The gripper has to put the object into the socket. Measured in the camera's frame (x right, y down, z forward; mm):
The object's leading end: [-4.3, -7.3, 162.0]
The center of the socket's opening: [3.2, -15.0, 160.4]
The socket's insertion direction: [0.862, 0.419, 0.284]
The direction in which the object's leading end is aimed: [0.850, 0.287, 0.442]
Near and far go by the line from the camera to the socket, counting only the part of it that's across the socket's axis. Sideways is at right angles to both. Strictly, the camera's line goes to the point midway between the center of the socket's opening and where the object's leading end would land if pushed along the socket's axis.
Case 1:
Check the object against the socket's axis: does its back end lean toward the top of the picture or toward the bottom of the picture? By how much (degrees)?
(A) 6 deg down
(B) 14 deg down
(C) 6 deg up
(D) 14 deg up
A
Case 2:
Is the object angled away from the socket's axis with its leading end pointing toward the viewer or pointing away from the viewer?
away
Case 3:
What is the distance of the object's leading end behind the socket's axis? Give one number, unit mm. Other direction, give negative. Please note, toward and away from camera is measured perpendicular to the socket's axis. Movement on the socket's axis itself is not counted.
2
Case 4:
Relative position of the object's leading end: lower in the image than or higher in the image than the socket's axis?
lower
